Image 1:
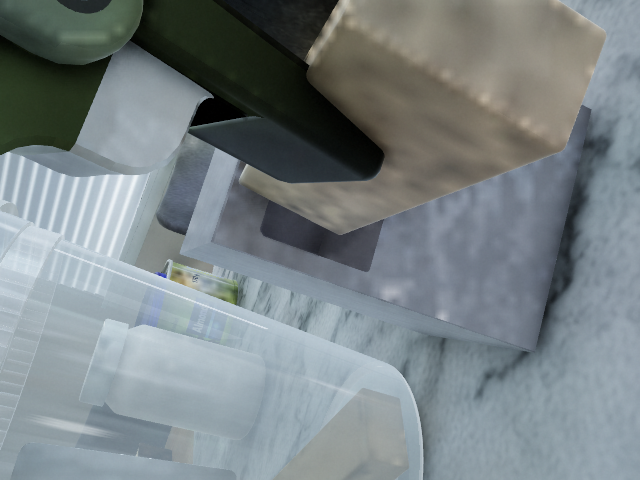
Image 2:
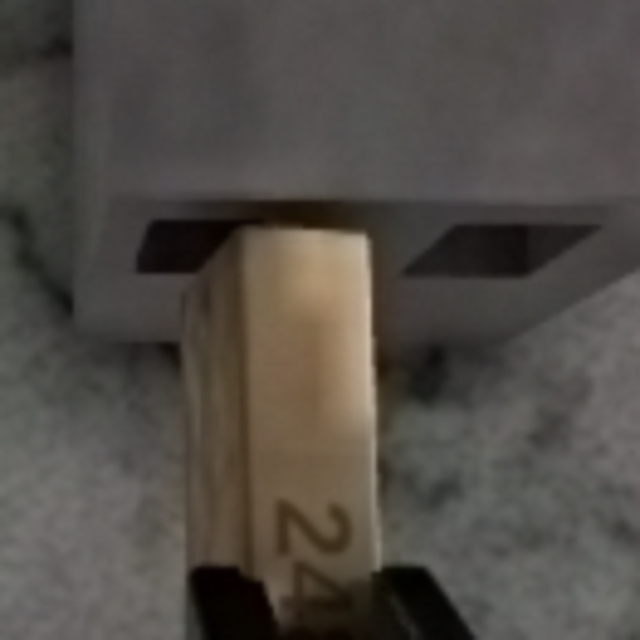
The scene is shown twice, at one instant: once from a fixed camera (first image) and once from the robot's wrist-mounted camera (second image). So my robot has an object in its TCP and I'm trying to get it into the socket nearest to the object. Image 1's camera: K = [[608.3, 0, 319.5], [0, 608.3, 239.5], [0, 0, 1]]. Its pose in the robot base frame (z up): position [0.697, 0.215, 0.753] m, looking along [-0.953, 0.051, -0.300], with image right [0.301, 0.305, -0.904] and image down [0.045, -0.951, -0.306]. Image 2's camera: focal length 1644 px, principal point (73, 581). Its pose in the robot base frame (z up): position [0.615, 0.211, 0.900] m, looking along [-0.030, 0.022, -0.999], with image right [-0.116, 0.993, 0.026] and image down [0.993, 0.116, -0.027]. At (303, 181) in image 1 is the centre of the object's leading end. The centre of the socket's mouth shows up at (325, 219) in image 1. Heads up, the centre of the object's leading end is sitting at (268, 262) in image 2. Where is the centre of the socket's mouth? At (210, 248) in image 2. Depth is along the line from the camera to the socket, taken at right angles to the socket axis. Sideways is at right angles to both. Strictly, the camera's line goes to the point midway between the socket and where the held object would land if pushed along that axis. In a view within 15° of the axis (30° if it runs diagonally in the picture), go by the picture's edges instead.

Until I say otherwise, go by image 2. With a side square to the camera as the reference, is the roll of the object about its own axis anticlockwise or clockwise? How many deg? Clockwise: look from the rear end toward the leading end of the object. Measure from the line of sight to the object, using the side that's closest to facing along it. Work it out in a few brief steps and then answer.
Across its leading end, its midline runs from (206, 259) to (330, 265)
Square to the camera, that would run from (204, 264) to (334, 260)
So it's rolled about 17° clockwise
Final answer: clockwise, 17°
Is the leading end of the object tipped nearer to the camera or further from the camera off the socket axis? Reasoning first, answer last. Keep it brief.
If it were straight, the object would be seen about 78° from end-on
It's seen about 73° from end-on
Its rear end leans 78 - 73 = 5° nearer to the camera, so its leading end points further from the camera
Final answer: further
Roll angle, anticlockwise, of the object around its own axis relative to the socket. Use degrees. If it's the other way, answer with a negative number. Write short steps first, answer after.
Across its leading end, its midline runs from (206, 259) to (330, 265)
Matched to the socket, that would run from (204, 261) to (333, 263)
So it's rolled about 8° clockwise
Final answer: -8
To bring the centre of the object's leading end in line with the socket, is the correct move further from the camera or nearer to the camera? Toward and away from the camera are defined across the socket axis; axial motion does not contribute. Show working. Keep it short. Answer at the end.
Image 2: leading end at (268, 262), socket at (210, 248)
Image 1: leading end at (303, 181), socket at (325, 219)
Let g be the gap along the axis, d the offset away from image 2's camera, and s the offset to the right in image 2
s ≈ 6.5 mm
In image 2 it looks 1.6 mm out along the axis: 0.97 g + 0.22 d = 1.6
In image 1 it looks -2.4 mm out along the axis: 0.36 g + 0.84 d + 0.41 s = -2.4
Solving: g = 3.3 mm, d = -7.5 mm
Final answer: further
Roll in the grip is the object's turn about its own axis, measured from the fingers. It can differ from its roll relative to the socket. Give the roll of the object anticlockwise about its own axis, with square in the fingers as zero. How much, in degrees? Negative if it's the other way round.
-7
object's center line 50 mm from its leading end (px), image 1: (390, 113)
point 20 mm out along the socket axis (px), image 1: (361, 209)
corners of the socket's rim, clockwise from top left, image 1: (280, 163), (388, 205), (368, 273), (257, 234)
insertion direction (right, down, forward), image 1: [-0.33, 0.06, 0.94]
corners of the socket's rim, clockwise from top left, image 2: (150, 218), (302, 220), (261, 274), (130, 273)
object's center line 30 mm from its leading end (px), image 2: (272, 533)
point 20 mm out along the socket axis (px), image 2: (210, 422)
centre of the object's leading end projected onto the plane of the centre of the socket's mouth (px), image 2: (268, 232)
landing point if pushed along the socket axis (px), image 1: (298, 183)
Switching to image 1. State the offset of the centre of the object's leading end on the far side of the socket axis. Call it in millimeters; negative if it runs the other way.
-2.9
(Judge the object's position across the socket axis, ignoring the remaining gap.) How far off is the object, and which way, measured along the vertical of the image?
9.4 mm toward the top
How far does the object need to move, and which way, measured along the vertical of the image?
9.4 mm toward the bottom
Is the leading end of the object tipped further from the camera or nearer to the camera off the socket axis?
further
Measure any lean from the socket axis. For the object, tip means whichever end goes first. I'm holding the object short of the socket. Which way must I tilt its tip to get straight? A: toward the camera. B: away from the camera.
A
